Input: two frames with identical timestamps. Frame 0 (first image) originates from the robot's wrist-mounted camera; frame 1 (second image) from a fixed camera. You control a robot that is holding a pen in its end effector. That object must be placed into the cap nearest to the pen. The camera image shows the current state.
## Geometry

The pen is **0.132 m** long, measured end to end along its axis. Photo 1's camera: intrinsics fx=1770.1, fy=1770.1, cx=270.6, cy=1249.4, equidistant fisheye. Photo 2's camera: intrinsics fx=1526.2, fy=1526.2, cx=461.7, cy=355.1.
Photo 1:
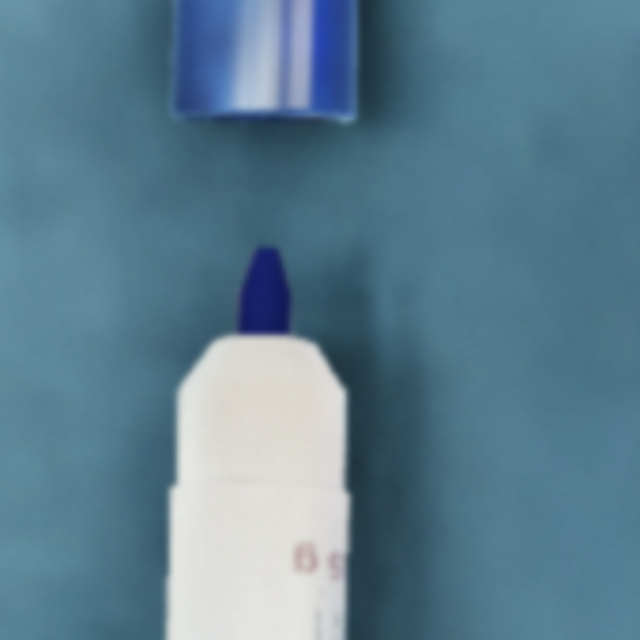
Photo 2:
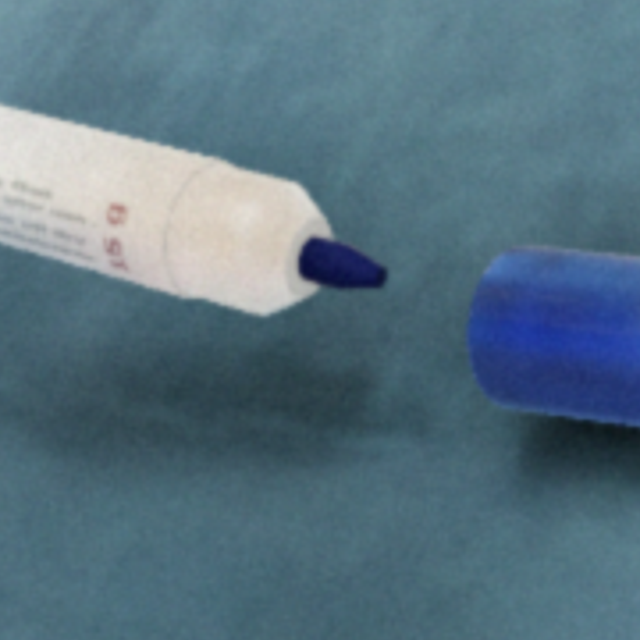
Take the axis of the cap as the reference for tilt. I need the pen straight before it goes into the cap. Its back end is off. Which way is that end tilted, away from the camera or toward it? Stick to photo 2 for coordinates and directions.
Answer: Toward the camera.
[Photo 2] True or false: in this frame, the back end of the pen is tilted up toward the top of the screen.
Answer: True
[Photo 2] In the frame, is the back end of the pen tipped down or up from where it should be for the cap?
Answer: up
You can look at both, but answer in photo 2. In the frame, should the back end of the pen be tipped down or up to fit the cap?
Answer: down
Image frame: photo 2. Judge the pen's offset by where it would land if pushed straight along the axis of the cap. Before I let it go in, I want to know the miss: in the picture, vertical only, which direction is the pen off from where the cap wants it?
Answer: Up
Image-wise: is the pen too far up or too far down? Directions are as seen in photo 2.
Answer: Too far up
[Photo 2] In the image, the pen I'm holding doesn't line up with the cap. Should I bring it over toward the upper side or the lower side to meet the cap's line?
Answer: lower
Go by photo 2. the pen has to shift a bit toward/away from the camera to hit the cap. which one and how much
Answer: away, 6.7 mm
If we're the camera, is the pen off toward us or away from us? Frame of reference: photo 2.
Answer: toward us
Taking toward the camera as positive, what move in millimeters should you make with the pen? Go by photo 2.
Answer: -6.7 mm
